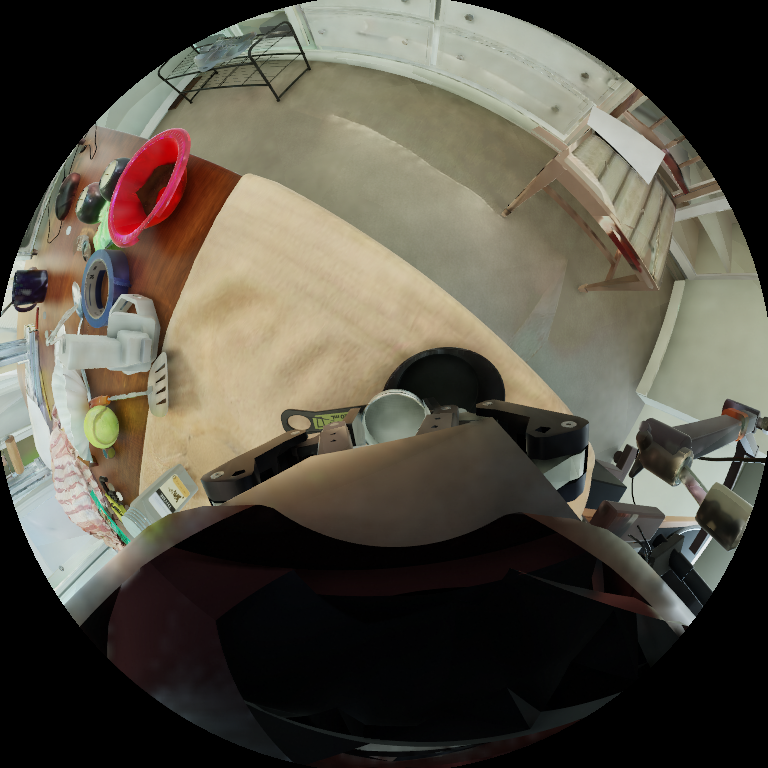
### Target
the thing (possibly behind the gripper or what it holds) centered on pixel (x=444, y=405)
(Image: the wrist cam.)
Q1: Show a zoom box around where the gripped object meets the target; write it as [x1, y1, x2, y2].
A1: [220, 230, 570, 580]
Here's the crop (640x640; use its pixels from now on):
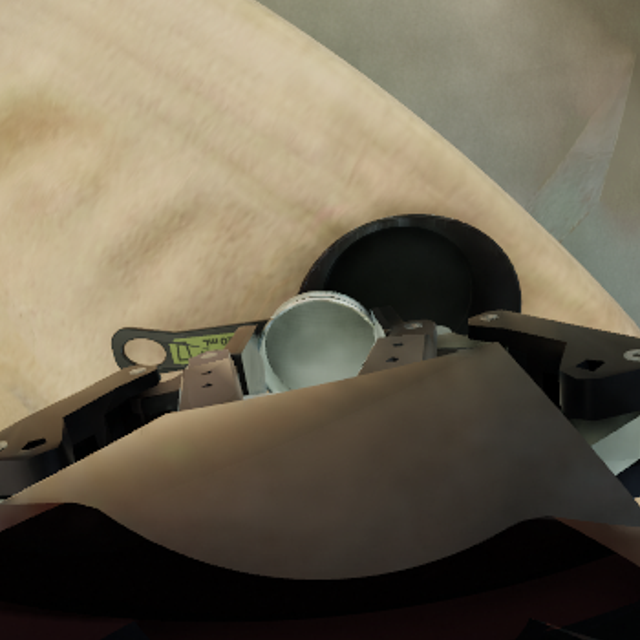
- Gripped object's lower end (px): [322, 346]
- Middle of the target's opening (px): [410, 321]
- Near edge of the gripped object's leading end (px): [307, 291]
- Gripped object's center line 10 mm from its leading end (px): [321, 357]
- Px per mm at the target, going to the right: 2.6
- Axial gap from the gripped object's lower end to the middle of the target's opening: 14.6 mm
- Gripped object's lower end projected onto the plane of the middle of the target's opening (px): [322, 333]
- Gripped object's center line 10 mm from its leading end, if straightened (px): [321, 357]
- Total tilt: 1.5 deg
